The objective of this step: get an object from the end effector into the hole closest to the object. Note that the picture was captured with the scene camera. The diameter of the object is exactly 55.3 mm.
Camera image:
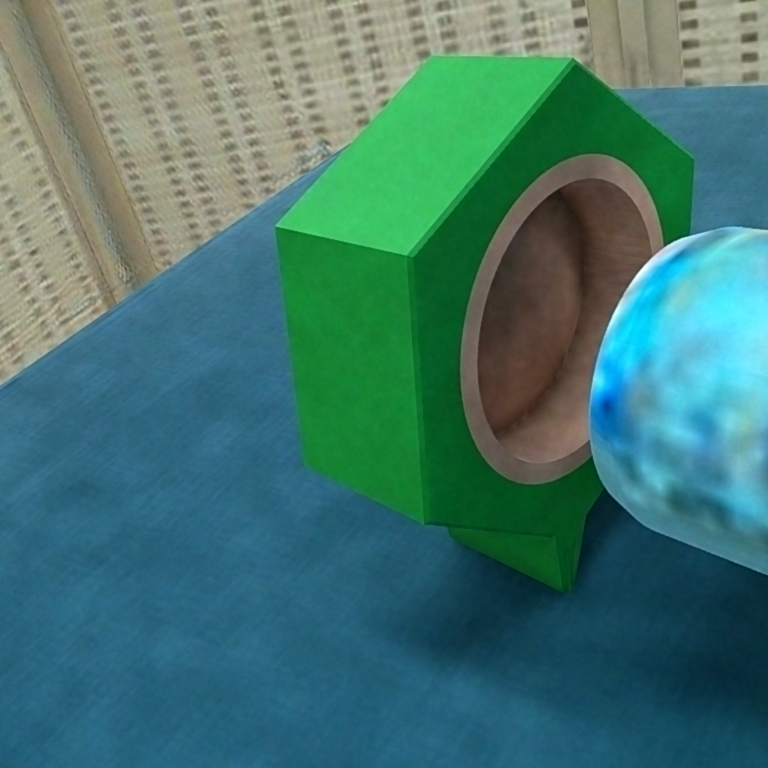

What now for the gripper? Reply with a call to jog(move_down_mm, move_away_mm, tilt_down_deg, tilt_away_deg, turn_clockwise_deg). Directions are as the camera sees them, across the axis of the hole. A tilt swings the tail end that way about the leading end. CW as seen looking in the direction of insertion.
jog(-4.3, -4.1, 1, 2, 0)
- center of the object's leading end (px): (671,374)
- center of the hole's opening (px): (573,325)
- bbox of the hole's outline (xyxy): [477, 179, 652, 462]
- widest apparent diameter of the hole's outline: 292 px
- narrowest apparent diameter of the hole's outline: 163 px
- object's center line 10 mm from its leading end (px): (722,387)
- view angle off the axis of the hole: 57°
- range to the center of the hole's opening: 18.7 cm
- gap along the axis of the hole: 20.6 mm
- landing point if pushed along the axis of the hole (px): (578,349)
